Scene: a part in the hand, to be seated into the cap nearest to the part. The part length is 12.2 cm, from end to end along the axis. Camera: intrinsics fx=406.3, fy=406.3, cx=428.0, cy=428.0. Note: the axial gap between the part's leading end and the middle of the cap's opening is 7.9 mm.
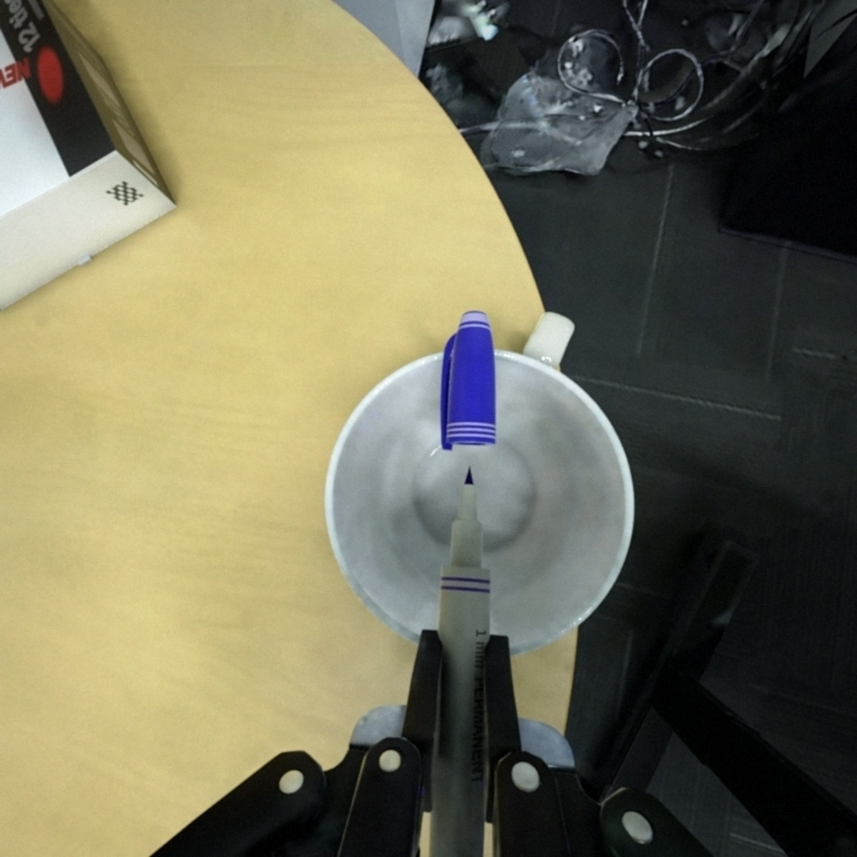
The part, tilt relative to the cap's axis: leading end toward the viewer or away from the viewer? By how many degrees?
Away, 16°
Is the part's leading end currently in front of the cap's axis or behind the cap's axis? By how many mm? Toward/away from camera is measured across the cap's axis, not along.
Unclear from this view: somewhere between 18.0 mm in front and 0.0 mm. A closer look or another angle would help.
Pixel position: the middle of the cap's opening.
x=471, y=443
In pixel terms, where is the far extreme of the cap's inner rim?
x=470, y=445
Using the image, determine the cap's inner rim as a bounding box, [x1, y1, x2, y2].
[456, 442, 485, 445]
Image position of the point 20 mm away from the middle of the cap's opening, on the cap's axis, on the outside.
x=469, y=498
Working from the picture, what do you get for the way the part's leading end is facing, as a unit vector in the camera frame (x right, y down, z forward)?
[0.07, -0.92, 0.38]
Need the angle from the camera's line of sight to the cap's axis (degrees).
85°
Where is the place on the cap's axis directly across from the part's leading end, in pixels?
x=470, y=465
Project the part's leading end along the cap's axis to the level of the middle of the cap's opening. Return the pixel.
x=470, y=442
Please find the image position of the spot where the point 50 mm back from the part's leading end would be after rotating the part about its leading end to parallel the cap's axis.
x=465, y=612
